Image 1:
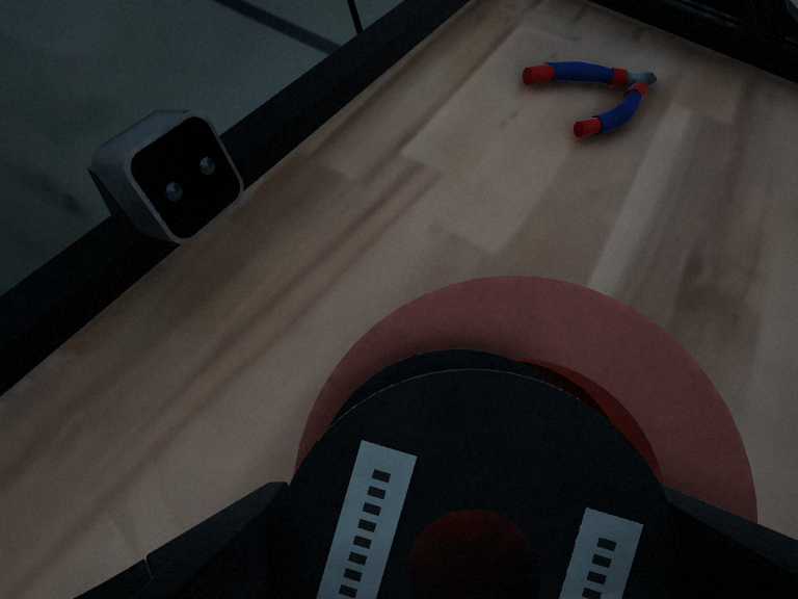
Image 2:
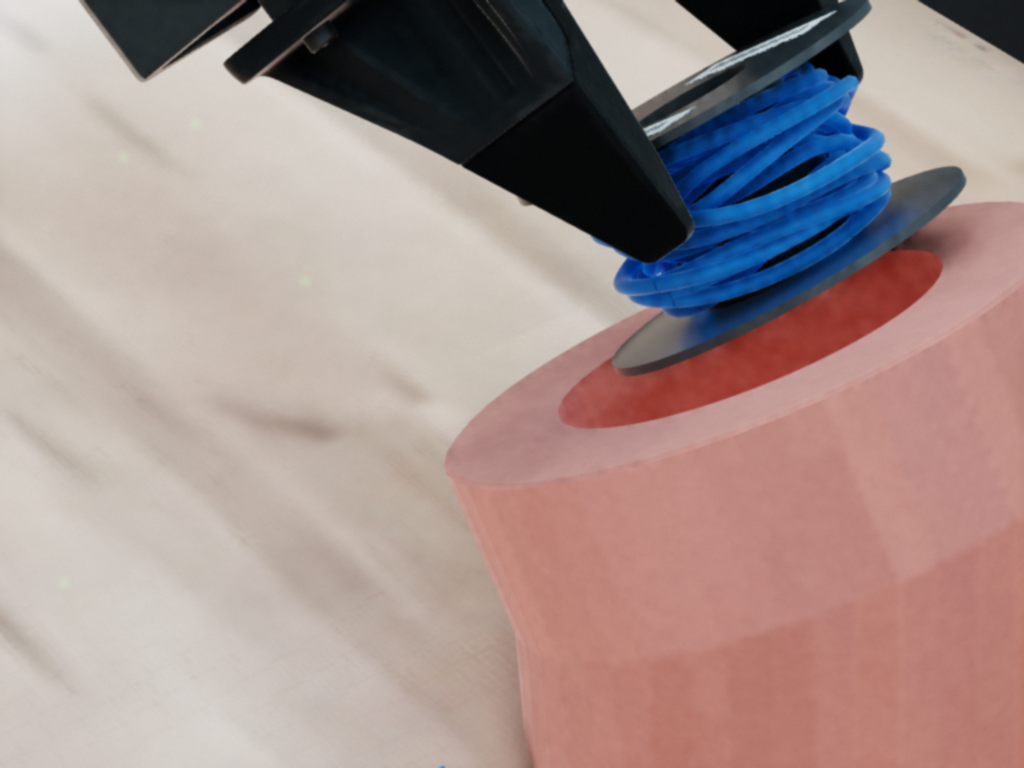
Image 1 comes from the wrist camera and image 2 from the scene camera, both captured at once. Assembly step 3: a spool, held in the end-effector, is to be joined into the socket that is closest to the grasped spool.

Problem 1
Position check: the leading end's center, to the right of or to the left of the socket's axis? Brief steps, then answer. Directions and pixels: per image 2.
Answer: Leading end at [789, 274], socket at [748, 337]
Gap along the axis ≈ 5.1 mm
Pushed straight in, it lands at [800, 300]
Its miss has a component of 61.6 px right
Scale that way ≈ 5.66 px/mm
Offset = 61.6 / 5.66 = 10.9 mm
=> Right

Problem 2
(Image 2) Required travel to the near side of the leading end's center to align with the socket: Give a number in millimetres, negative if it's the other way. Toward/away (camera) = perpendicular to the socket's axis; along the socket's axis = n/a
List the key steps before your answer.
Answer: Image 2: leading end at [789, 274], socket at [748, 337]
Image 1: leading end at [457, 493], socket at [519, 502]
Let g be the gap along the axis, d the offset away from image 2's camera, and s the offset to the right in image 2
s ≈ 10.9 mm
In image 2 it looks 7.6 mm out along the axis: 0.97 g + 0.23 d = 7.6
In image 1 it looks -11.0 mm across the axis (right is positive): -1.0 d + 0.06 s = -11.0
Solving: g = 5.1 mm, d = 11.7 mm
=> 11.7

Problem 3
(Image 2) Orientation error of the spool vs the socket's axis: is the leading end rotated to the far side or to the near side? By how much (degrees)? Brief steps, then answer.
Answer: Leading end at [789, 274]
30 mm back along its center line: [707, 128]
If it were straight, that would be at [727, 120]
The difference has a component of 1.9 px to the far side
At about 0.96 px/mm, that's 1.9 / 0.96 = 2.0 mm
Its back end leans asin(2.0 / 30) = 4° that way, so its leading end points to the near side
=> Near side, 4°

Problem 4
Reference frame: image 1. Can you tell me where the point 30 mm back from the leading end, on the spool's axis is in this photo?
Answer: [469, 556]

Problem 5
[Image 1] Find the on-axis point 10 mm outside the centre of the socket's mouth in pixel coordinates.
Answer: [527, 514]

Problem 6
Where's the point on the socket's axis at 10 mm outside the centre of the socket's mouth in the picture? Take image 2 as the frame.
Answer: [727, 285]

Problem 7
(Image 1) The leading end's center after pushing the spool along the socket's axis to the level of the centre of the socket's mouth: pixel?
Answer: [456, 488]

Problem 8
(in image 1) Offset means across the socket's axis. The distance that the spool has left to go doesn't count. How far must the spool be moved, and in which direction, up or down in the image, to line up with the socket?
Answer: 3.2 mm down

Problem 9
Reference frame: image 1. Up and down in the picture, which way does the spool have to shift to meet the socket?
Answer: Down
